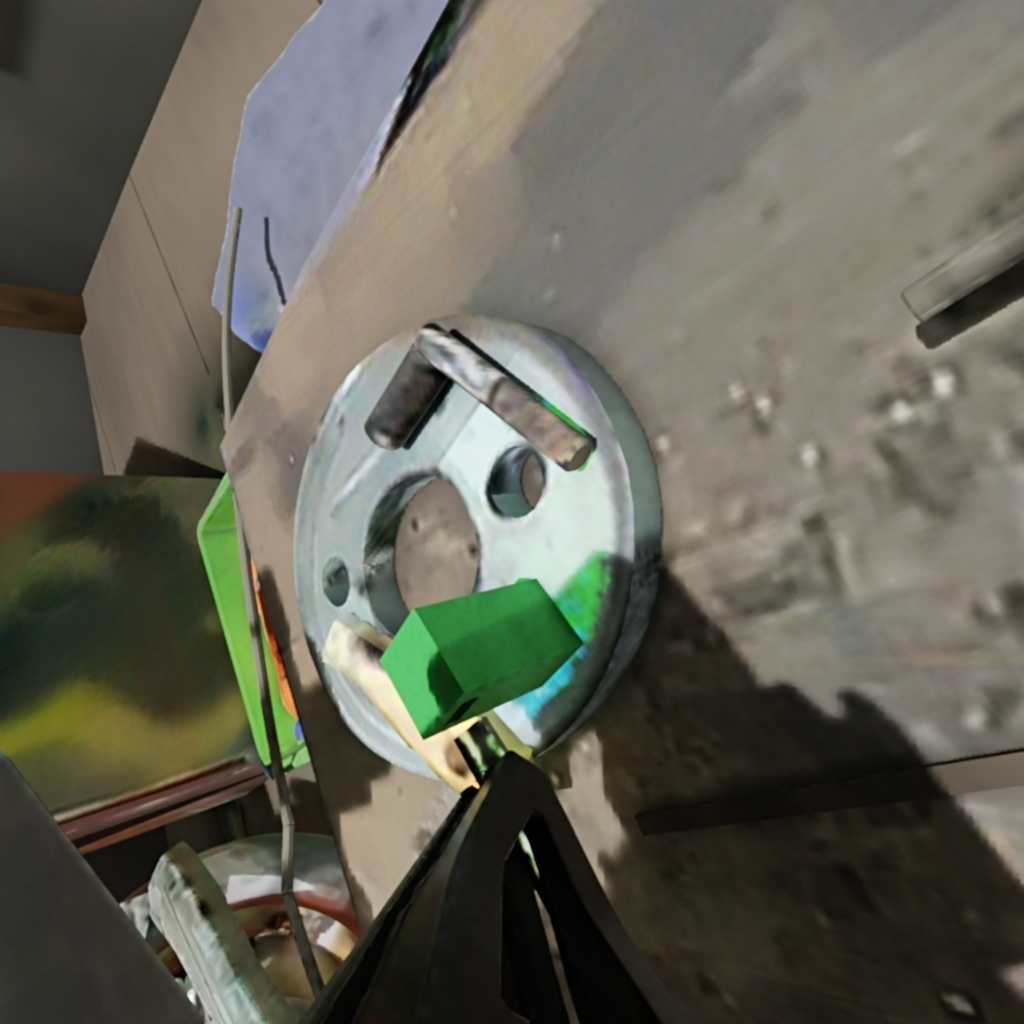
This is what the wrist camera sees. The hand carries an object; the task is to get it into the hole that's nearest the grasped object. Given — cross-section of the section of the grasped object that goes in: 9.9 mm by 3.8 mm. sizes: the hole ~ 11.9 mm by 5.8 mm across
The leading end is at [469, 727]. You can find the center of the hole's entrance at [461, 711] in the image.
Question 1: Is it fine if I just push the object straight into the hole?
Not yet. Twist the object 27.7° counterclockwise, as seen from its rear end. Then guide it straight in.
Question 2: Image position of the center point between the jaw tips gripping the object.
[501, 789]
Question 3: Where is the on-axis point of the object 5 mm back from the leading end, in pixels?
[480, 745]
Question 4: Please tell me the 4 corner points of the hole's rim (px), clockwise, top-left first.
[462, 702], [479, 695], [459, 719], [442, 727]
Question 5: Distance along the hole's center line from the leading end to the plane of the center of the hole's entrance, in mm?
4.5 mm
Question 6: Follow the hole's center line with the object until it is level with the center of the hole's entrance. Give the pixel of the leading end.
[460, 712]
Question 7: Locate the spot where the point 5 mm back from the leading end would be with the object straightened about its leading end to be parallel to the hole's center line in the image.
[480, 745]
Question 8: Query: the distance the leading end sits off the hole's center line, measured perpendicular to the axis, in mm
0.6
